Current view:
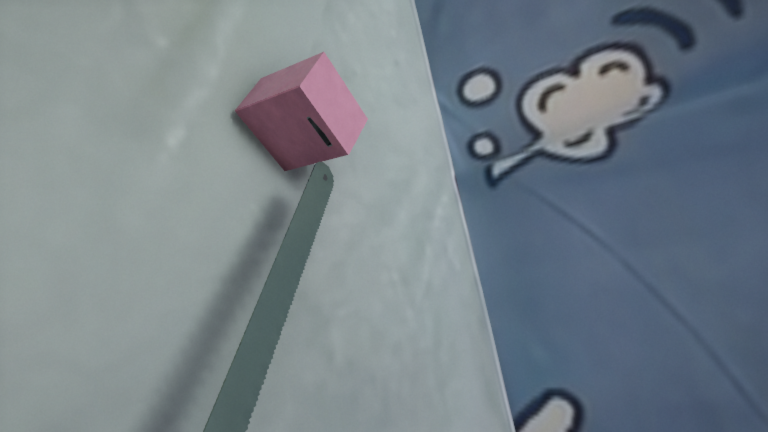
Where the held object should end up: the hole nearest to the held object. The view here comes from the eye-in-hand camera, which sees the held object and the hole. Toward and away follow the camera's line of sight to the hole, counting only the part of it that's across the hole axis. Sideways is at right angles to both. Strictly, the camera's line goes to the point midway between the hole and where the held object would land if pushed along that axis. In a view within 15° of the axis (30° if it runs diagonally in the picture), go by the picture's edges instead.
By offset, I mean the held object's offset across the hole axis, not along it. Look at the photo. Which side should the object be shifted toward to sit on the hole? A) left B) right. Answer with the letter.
A
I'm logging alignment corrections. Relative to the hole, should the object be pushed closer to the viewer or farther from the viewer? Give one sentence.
It should be pushed closer to the viewer.
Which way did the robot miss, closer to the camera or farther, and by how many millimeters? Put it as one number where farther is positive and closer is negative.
+6.2 mm
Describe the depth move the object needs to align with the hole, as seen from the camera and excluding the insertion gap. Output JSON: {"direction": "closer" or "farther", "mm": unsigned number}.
{"direction": "closer", "mm": 6.2}
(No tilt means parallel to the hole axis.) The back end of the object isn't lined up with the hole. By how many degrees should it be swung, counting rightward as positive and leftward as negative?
-5°
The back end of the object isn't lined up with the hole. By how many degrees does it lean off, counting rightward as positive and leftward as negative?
+5°
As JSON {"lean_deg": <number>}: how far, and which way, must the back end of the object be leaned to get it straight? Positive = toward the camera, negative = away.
{"lean_deg": -7}
